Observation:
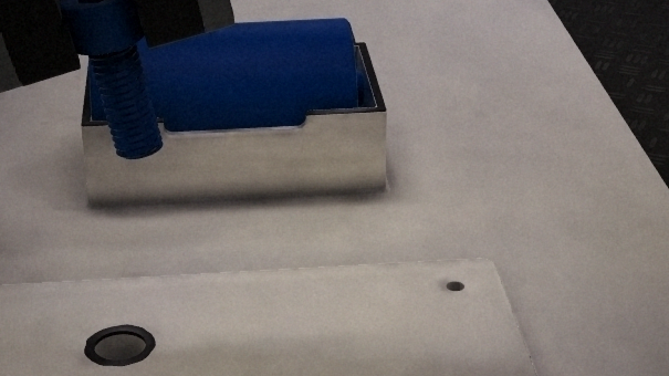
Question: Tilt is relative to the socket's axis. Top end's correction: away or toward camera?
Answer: toward

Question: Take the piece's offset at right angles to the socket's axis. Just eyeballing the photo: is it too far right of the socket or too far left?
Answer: It's too far right.

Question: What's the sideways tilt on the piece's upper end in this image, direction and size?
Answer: Left, 10.1°

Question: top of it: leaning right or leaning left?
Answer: left

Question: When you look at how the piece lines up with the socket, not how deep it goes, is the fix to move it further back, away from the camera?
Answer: No

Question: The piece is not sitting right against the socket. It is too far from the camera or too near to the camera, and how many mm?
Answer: Too far from the camera, by 6.2 mm.

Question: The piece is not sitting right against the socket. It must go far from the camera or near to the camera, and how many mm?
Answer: Near to the camera, by 6.2 mm.
